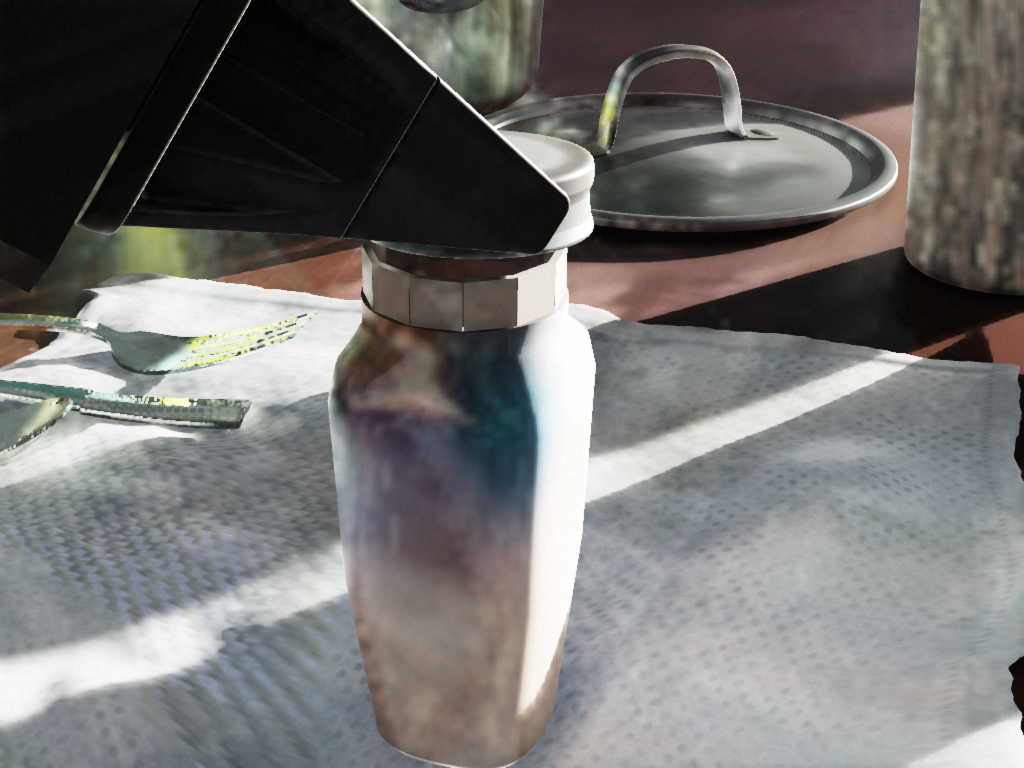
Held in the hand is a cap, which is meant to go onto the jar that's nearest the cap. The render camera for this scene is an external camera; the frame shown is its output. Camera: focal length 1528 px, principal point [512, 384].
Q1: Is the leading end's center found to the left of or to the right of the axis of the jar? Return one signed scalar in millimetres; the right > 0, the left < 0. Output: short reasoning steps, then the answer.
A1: Leading end at [475, 225], jar at [464, 244]
Gap along the axis ≈ 2.0 mm
Pushed straight on, it lands at [475, 235]
Its miss has a component of 10.9 px to the right
Scale that way ≈ 5.64 px/mm
Offset = 10.9 / 5.64 = 1.9 mm
Answer: 1.9
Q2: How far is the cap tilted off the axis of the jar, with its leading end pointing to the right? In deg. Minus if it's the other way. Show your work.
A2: Leading end at [475, 225]
10 mm back along its center line: [475, 170]
If it were straight, that would be at [475, 171]
The difference has a component of 0.3 px to the right
At about 5.69 px/mm, that's 0.3 / 5.69 = 0.1 mm
Its top leans asin(0.1 / 10) = 1° that way, so its leading end points to the left
Answer: -1
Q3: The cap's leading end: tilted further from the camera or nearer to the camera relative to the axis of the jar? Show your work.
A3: Leading end at [475, 225]
10 mm back along its center line: [475, 170]
If it were straight, that would be at [475, 171]
The difference has a component of 1.1 px further from the camera
At about 1.72 px/mm, that's 1.1 / 1.72 = 0.6 mm
Its top leans asin(0.6 / 10) = 3° that way, so its leading end points nearer to the camera
Answer: nearer
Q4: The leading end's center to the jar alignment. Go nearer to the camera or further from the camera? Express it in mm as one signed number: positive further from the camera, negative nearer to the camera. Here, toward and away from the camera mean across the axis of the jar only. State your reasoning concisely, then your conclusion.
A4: Leading end at [475, 225], jar at [464, 244]
Gap along the axis ≈ 2.0 mm
Pushed straight on, it lands at [475, 235]
Its miss has a component of 8.9 px further from the camera
Scale that way ≈ 1.93 px/mm
Offset = 8.9 / 1.93 = 4.6 mm
Answer: -4.6
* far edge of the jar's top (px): [464, 211]
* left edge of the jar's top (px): [362, 244]
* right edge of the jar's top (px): [566, 244]
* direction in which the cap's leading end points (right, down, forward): [-0.01, 0.93, 0.37]
